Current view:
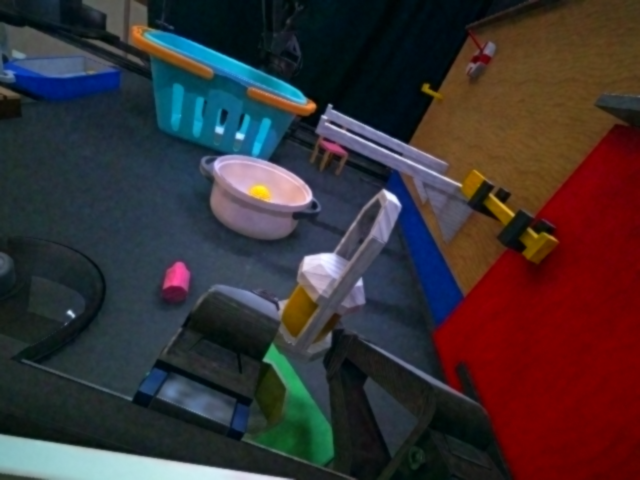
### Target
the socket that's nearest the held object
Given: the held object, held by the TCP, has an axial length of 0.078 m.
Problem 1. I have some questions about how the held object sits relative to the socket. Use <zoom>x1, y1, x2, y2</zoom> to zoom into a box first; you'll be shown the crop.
<zoom>140, 110, 510, 480</zoom>
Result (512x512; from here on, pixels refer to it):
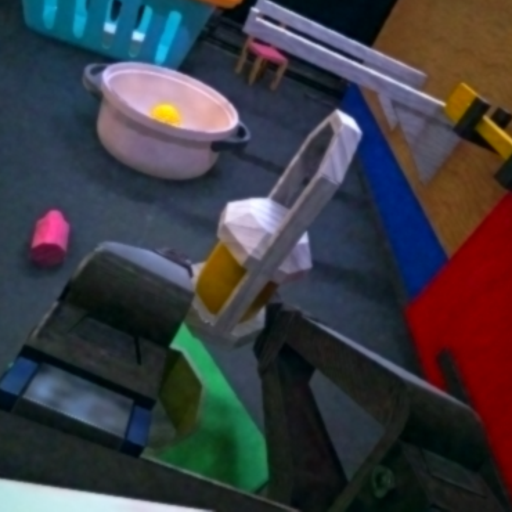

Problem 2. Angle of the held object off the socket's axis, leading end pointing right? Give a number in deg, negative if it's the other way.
-5

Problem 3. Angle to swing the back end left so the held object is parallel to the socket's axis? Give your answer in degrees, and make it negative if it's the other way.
5

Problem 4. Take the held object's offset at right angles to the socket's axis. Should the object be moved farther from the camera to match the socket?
No

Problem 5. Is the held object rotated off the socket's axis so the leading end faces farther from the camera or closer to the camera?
Closer

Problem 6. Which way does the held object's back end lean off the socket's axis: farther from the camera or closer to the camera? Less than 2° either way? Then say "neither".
Farther
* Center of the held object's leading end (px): (215, 310)
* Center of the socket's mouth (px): (149, 388)
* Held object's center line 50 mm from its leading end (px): (293, 199)
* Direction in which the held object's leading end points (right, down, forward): [-0.49, 0.78, 0.40]
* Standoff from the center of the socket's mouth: 29.9 mm
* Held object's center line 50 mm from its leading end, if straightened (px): (276, 197)
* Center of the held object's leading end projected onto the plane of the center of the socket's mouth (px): (188, 361)
